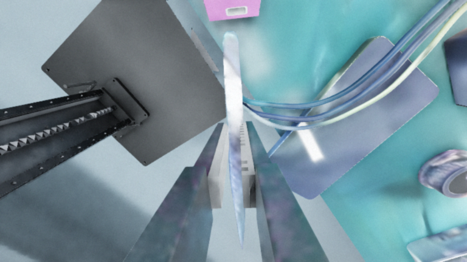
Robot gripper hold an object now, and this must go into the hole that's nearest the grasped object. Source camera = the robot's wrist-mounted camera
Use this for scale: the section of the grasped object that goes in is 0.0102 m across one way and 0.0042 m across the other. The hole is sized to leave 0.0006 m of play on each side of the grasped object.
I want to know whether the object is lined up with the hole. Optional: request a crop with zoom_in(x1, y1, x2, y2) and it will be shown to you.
zoom_in(170, 0, 280, 110)
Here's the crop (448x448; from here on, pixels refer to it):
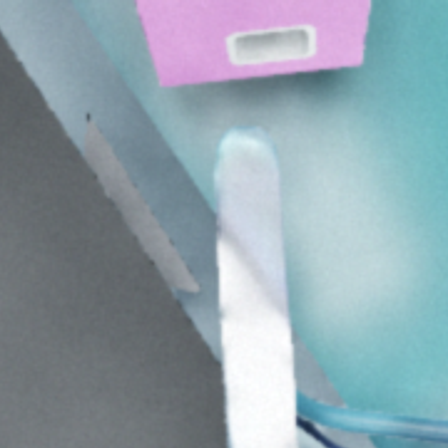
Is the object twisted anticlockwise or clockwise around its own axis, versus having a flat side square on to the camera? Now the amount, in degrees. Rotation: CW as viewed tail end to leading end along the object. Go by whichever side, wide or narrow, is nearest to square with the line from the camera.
clockwise, 8 degrees
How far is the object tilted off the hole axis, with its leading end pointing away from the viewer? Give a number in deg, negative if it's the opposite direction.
1
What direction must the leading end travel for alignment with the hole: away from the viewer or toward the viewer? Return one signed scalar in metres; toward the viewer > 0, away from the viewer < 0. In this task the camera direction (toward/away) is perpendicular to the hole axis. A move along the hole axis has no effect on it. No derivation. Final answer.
-0.0031
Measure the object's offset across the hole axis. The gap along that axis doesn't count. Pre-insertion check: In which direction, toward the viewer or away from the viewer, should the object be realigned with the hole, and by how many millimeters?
Away from the viewer, 3.1 mm
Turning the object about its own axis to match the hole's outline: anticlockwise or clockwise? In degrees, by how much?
anticlockwise, 10 degrees
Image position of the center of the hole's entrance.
[271, 45]
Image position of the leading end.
[244, 132]
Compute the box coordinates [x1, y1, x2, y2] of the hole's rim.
[233, 27, 309, 62]
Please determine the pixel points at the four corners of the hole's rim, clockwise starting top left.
[233, 36], [309, 27], [308, 54], [236, 62]
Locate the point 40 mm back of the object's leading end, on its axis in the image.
[260, 399]
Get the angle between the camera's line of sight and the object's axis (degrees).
57 degrees
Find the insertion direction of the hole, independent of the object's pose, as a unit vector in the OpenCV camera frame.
[-0.07, -1.00, -0.01]
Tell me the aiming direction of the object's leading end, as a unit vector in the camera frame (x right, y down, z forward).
[-0.06, -1.00, 0.00]
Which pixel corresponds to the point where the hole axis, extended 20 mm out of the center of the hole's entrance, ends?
[280, 176]
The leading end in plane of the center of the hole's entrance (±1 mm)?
no
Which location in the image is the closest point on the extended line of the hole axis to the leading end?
[278, 141]
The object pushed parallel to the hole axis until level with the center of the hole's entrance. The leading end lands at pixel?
[237, 33]
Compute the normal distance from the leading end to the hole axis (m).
0.0059 m
